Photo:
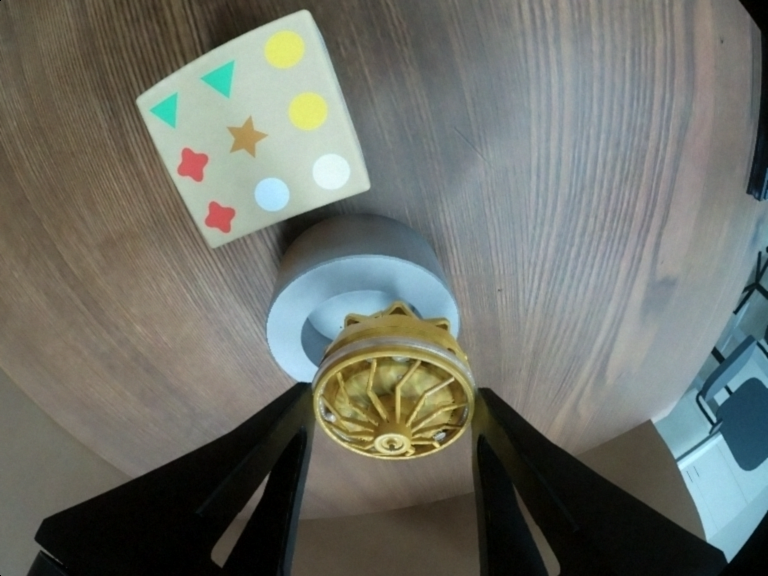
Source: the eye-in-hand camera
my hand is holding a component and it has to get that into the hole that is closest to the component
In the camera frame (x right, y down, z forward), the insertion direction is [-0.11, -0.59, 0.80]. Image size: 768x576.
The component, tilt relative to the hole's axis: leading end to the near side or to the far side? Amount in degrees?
11° to the far side

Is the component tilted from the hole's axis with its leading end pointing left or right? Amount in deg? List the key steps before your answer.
Leading end at x=395, y=362
30 mm back along its center line: x=392, y=428
If it were straight, that would be at x=408, y=437
The difference has a component of 14.9 px left
At about 3.46 px/mm, that's 14.9 / 3.46 = 4.3 mm
Its tail end leans asin(4.3 / 30) = 8° that way, so its leading end points right
Answer: 8° right

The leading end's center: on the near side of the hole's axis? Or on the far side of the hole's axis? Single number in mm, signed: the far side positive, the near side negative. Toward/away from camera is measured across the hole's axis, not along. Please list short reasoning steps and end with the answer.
Leading end at x=395, y=362, hole at x=363, y=341
Gap along the axis ≈ 19.9 mm
Pushed straight in, it lands at x=388, y=324
Its miss has a component of 13.3 px to the near side
Scale that way ≈ 1.76 px/mm
Offset = 13.3 / 1.76 = 7.6 mm
Answer: -7.6

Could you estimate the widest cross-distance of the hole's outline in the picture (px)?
126

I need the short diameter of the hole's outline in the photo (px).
89

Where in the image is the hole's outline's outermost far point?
x=370, y=379

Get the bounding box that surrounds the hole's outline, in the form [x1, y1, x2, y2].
[300, 290, 426, 380]

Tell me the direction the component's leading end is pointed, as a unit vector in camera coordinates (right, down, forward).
[0.05, -0.44, 0.89]

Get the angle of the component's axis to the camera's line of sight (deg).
39

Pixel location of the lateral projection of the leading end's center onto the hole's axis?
x=367, y=379
